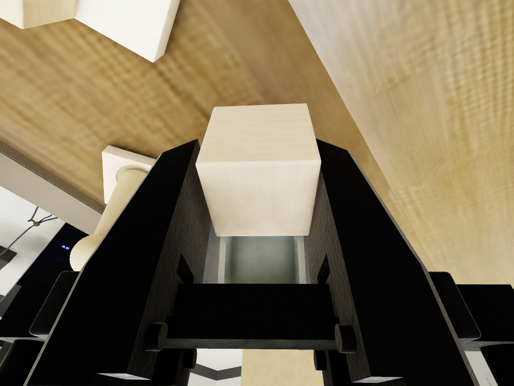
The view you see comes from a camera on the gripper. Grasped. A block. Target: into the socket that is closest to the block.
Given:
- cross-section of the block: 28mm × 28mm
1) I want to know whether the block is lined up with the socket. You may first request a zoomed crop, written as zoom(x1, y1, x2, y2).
zoom(160, 100, 390, 330)
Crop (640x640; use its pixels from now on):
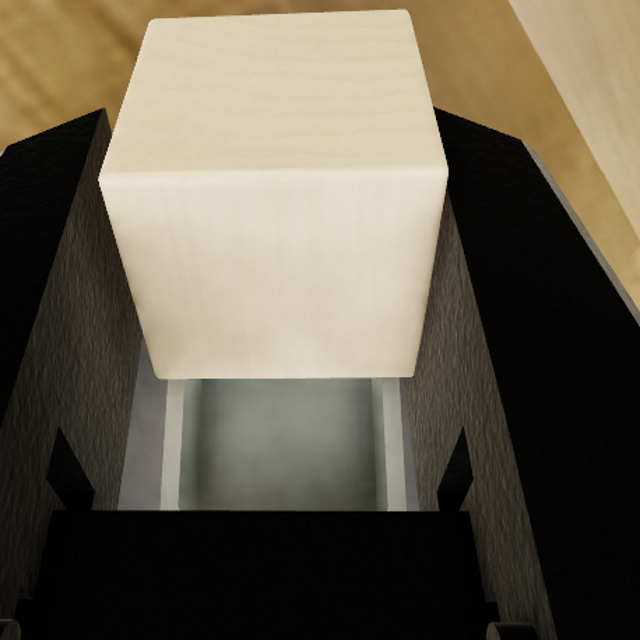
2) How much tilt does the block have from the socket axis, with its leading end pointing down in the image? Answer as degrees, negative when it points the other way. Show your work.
Leading end at [285, 285]
20 mm back along its center line: [278, 150]
If it were straight, that would be at [279, 219]
The difference has a component of 76.9 px up in the image
At about 9.22 px/mm, that's 76.9 / 9.22 = 8.3 mm
Its rear end leans asin(8.3 / 20) = 25° that way, so its leading end points down in the image
=> 25
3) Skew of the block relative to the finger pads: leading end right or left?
Right
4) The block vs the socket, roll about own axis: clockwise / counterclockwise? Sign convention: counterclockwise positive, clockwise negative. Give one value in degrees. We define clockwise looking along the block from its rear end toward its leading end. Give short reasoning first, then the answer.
Across its leading end, its midline runs from [171, 286] to [402, 283]
Matched to the socket, that would run from [171, 286] to [402, 283]
So it's rolled about 0°
=> 0
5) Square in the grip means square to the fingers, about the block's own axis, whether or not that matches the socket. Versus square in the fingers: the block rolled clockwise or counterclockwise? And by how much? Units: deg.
1 degree clockwise
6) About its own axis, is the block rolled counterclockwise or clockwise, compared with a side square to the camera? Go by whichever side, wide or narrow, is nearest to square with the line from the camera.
Clockwise
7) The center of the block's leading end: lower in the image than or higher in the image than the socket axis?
Higher
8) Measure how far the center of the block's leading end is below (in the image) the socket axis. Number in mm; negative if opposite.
-11.1
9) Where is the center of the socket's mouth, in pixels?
[282, 405]
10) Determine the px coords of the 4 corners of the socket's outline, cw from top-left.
[188, 310], [378, 308], [388, 513], [177, 511]
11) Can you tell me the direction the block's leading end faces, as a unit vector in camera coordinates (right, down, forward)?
[0.05, 0.71, 0.71]
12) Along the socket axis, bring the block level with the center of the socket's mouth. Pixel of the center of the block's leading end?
[290, 332]
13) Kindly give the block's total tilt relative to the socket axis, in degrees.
25
